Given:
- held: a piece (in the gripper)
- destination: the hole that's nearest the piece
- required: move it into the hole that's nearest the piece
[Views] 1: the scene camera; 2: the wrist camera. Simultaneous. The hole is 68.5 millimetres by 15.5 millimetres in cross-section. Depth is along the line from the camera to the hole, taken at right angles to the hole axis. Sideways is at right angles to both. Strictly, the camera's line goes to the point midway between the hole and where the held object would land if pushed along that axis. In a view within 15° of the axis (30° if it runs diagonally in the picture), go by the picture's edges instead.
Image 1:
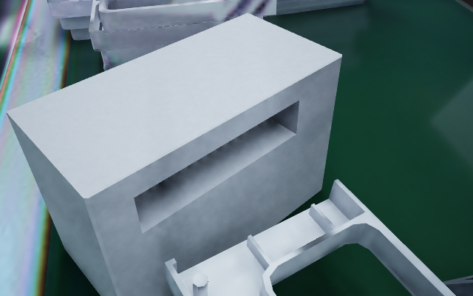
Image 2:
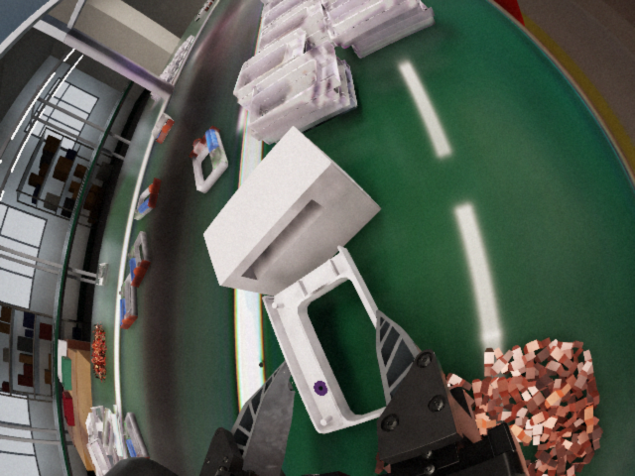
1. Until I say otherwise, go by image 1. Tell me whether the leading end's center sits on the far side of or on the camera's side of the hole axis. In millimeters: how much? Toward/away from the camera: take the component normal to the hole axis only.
7.9 mm to the far side
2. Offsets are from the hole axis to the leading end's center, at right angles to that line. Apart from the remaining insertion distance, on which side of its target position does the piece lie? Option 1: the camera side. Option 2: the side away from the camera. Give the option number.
2
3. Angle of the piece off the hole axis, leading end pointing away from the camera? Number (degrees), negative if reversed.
1.0
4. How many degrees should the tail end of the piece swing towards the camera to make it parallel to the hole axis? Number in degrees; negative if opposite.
-1.0
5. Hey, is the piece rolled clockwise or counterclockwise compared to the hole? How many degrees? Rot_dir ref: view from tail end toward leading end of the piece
1.4° clockwise
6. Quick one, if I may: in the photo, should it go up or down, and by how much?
Up, 10.6 mm
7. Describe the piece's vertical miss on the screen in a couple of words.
Too far down
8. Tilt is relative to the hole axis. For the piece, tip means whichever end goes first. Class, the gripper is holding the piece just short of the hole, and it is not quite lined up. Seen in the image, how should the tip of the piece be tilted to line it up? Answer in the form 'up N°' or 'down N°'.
down 11.5°
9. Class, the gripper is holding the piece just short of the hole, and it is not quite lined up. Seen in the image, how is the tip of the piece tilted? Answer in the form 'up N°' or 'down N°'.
up 11.5°
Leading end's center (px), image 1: [257, 227]
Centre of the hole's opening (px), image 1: [227, 161]
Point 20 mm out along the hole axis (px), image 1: [271, 193]
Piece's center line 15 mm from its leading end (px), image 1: [286, 263]
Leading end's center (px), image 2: [302, 274]
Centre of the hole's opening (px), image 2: [281, 243]
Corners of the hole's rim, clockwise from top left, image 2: [311, 199], [326, 208], [257, 280], [240, 276]
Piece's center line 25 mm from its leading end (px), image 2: [318, 310]
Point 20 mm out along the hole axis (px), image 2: [295, 266]
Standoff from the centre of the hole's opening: 19.2 mm
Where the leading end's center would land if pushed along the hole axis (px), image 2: [289, 253]
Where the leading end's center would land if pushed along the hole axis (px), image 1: [218, 194]
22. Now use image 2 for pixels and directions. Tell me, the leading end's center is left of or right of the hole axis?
Right
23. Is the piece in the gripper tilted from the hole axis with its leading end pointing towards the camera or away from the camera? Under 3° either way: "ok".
Towards
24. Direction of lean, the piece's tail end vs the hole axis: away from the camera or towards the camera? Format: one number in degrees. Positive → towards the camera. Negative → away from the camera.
-9.4
